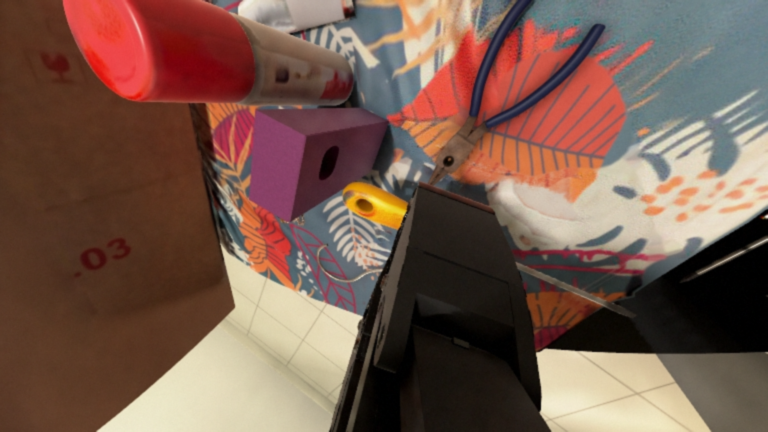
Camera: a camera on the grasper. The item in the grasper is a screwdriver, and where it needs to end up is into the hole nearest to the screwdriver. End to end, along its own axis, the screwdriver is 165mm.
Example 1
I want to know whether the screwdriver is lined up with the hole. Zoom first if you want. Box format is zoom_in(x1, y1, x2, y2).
zoom_in(290, 110, 430, 250)
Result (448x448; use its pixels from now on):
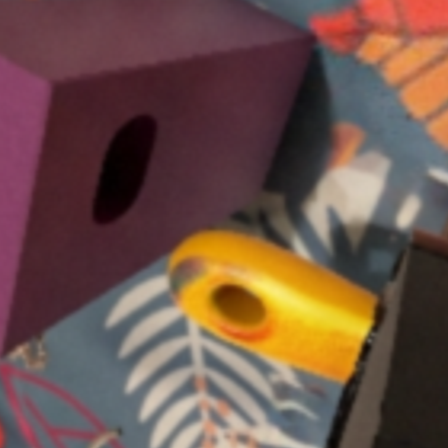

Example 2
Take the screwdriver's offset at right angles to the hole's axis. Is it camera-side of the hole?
No.

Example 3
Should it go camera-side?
Yes.

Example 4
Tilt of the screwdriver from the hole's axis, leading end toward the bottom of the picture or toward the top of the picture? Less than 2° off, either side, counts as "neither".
Down

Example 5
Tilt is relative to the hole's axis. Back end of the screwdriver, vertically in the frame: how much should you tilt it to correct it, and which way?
5°, down
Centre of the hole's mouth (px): (125, 171)
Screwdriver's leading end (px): (171, 258)
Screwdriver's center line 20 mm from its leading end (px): (269, 301)
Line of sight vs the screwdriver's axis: 72°
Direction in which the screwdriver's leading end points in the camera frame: [-0.91, -0.40, 0.12]
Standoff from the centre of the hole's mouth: 11.3 mm
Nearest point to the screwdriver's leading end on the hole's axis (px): (180, 200)
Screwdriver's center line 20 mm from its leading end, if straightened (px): (265, 309)
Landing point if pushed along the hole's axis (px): (119, 230)
